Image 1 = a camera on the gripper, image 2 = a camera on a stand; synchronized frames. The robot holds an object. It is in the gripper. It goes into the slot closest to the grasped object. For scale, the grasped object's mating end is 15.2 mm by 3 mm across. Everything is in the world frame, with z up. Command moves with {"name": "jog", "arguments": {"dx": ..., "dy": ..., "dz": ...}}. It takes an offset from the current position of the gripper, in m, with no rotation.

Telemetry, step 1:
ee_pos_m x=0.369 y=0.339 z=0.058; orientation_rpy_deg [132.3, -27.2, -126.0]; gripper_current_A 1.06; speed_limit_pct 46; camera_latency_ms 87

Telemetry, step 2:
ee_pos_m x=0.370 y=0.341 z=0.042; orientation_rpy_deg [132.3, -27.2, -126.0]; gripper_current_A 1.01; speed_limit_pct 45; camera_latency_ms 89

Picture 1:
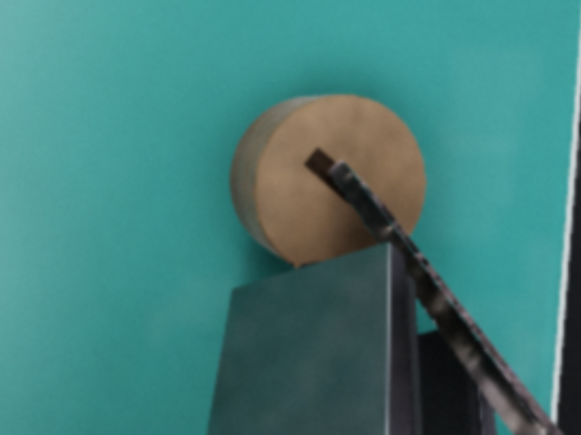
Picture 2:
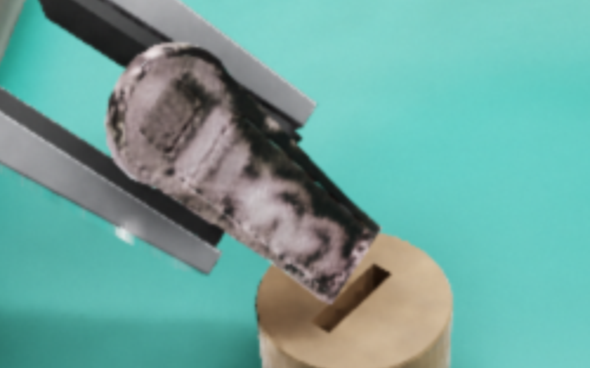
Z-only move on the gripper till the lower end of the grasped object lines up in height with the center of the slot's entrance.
{"name": "jog", "arguments": {"dx": 0.000, "dy": 0.000, "dz": -0.008}}
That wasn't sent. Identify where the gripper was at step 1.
x=0.369 y=0.339 z=0.058
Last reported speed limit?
45%
